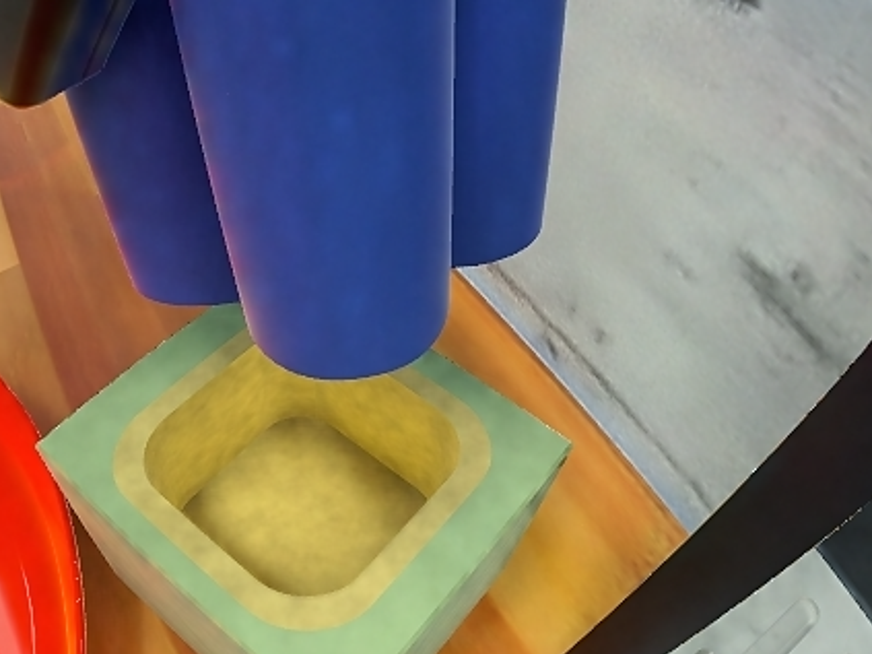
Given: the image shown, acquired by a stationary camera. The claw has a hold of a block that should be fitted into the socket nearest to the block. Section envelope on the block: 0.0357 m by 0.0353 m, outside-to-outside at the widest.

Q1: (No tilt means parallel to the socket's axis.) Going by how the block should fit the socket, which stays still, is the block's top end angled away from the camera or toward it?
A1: The top end is angled 3.6 degrees away from the camera.

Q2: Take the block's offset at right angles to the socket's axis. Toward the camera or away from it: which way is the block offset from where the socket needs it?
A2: Away

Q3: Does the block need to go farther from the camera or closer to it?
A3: Closer to the camera, by 3 mm.

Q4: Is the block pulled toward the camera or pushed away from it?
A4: pushed

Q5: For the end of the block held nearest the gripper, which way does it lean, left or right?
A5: left

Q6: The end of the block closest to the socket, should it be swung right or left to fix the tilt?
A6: It should be swung left.

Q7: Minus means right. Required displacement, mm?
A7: 4 mm

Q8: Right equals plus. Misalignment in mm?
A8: 4 mm

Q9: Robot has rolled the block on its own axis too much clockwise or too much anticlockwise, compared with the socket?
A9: anticlockwise

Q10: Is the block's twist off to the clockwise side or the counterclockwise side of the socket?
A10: counterclockwise
